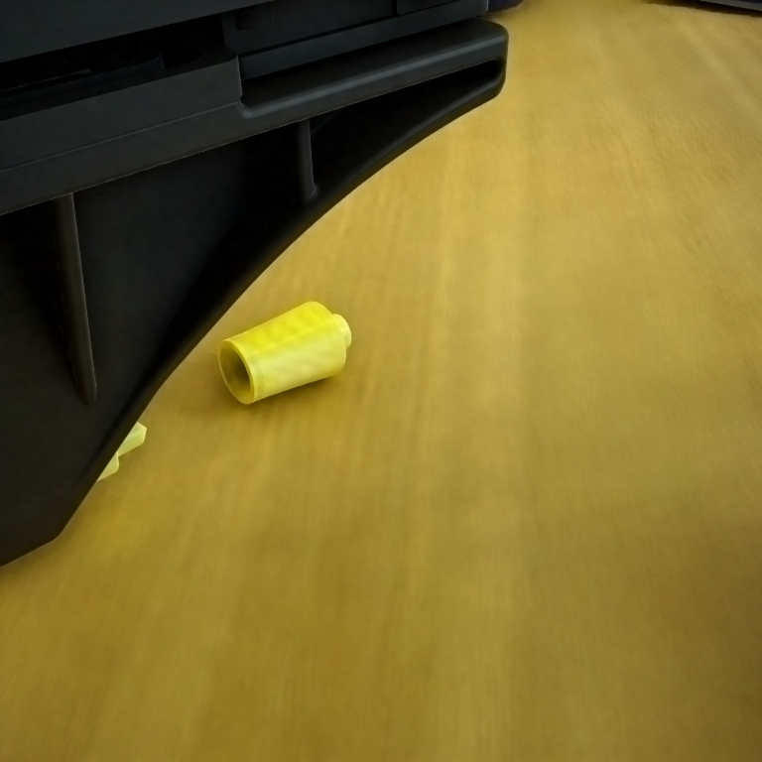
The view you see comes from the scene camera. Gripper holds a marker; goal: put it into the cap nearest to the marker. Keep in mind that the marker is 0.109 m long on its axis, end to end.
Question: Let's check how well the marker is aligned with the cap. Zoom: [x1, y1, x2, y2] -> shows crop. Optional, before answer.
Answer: [130, 270, 340, 480]
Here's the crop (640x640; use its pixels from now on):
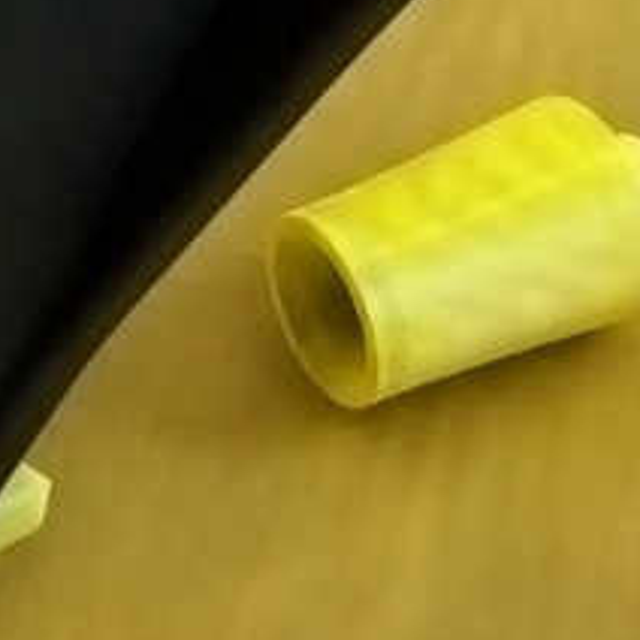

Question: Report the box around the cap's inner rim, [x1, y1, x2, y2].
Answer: [275, 233, 365, 391]

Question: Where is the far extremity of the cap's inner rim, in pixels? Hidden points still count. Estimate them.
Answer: (289, 326)

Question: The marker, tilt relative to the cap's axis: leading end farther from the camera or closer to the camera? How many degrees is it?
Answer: farther, 1.2 degrees

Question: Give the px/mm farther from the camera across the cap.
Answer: 5.4

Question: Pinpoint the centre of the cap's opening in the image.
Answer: (320, 312)

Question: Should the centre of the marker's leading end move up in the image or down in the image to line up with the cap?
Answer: up

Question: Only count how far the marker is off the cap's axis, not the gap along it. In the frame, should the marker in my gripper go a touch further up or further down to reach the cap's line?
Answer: up

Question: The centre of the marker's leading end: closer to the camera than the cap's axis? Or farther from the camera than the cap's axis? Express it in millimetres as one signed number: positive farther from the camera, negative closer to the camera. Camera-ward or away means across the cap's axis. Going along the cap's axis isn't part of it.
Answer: -7.1

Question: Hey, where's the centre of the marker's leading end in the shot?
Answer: (50, 480)

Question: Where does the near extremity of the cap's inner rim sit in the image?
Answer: (352, 298)

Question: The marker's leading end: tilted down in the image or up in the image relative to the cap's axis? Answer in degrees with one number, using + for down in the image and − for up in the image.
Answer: +0.1

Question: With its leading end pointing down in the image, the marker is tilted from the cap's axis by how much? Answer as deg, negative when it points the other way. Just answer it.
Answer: +0.1
